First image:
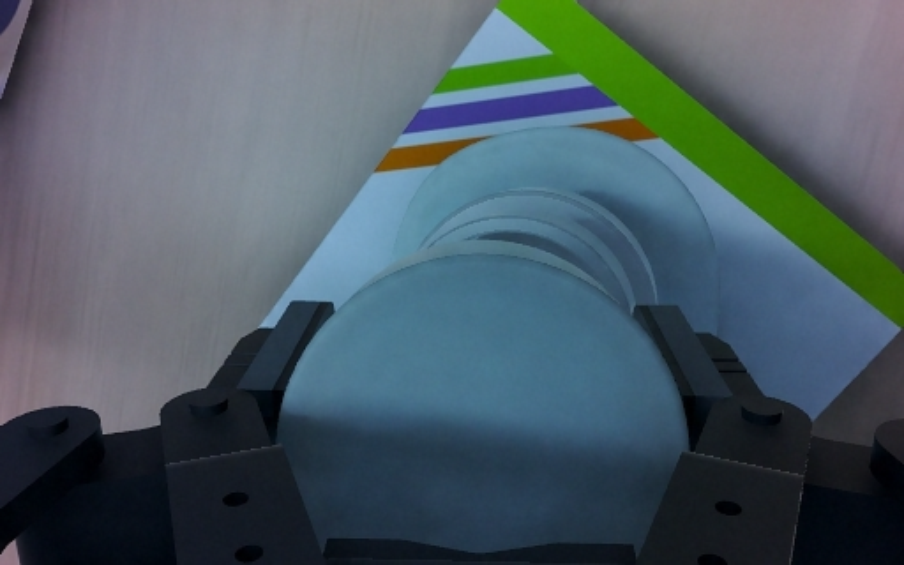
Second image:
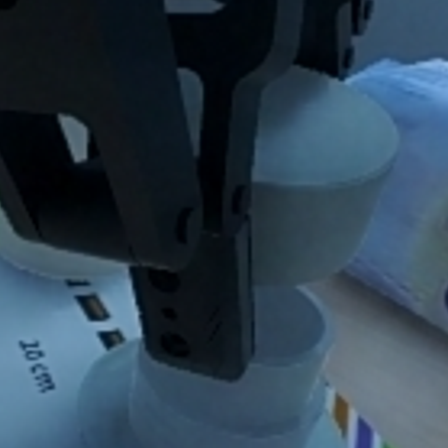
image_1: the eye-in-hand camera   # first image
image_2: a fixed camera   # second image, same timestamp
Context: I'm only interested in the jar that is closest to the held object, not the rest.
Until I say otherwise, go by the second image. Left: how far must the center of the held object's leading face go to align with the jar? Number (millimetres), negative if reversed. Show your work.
Leading end at (247, 207), jar at (249, 307)
Gap along the axis ≈ 24.7 mm
Pushed straight on, it lands at (224, 297)
Its miss has a component of 26.5 px left
Scale that way ≈ 4.01 px/mm
Offset = 26.5 / 4.01 = 6.6 mm
=> -6.6
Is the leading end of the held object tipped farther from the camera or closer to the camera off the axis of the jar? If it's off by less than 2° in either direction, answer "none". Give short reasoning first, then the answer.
If it were straight, the held object would be seen about 67° from end-on
It's seen about 56° from end-on
Its rear end leans 67 - 56 = 11° closer to the camera, so its leading end points farther from the camera
=> farther
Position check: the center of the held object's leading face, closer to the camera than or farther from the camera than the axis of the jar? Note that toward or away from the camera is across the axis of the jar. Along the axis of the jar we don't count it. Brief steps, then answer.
The second image: leading end at (247, 207), jar at (249, 307)
The first image: leading end at (481, 413), jar at (508, 339)
Let g be the gap along the axis, d the offset away from the second image's camera, and s the offset to the right in the second image
s ≈ -6.6 mm
In the second image it looks 21.5 mm out along the axis: 0.85 g + 0.53 d + 0.01 s = 21.5
In the first image it looks 4.2 mm across the axis (right is positive): -0.64 d - 0.77 s = 4.2
Solving: g = 24.5 mm, d = 1.4 mm
=> farther
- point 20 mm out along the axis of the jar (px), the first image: (487, 363)
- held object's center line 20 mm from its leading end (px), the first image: (481, 454)
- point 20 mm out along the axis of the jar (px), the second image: (269, 235)
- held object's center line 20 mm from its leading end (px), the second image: (264, 125)
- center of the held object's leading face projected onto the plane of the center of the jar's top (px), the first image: (507, 376)
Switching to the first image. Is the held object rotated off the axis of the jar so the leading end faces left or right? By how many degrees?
left, 11°
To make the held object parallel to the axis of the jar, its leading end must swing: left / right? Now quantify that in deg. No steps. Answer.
right, 11°
